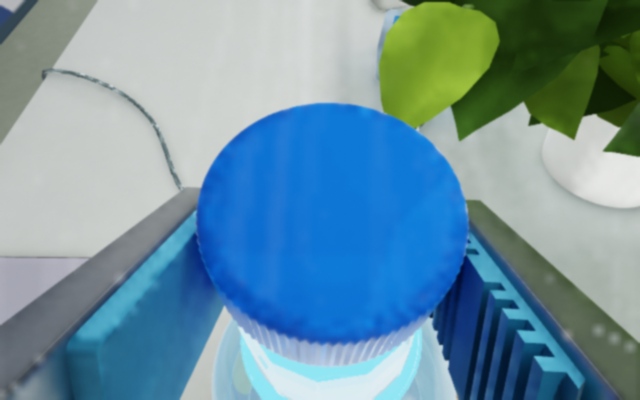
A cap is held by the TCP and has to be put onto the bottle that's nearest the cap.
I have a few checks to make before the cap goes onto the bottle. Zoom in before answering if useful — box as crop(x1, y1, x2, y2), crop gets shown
crop(200, 90, 510, 400)
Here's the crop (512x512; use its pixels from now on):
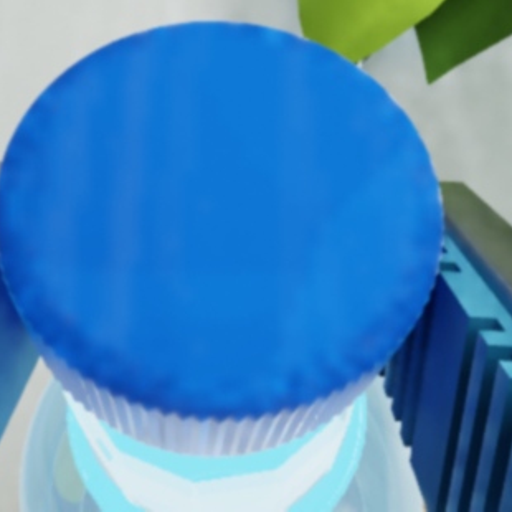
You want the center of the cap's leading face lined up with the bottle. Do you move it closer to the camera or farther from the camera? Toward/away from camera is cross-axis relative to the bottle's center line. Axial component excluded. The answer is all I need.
Closer
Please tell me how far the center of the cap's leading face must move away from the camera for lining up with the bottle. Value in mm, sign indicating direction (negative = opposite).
-5.0
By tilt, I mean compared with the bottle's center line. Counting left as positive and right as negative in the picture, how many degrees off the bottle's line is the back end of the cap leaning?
-3°
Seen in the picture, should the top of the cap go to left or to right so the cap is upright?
left
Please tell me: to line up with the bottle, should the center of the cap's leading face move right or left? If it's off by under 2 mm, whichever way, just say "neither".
neither
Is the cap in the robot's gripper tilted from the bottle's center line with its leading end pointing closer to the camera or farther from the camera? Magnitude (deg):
Farther, 7°
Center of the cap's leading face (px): [211, 271]
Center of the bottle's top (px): [211, 332]
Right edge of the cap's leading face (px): [386, 265]
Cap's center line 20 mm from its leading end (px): [219, 182]
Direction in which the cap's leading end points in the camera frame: [-0.02, 0.51, 0.86]
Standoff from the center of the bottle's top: 5.5 mm
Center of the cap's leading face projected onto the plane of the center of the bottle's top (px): [212, 294]
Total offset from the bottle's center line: 5.0 mm
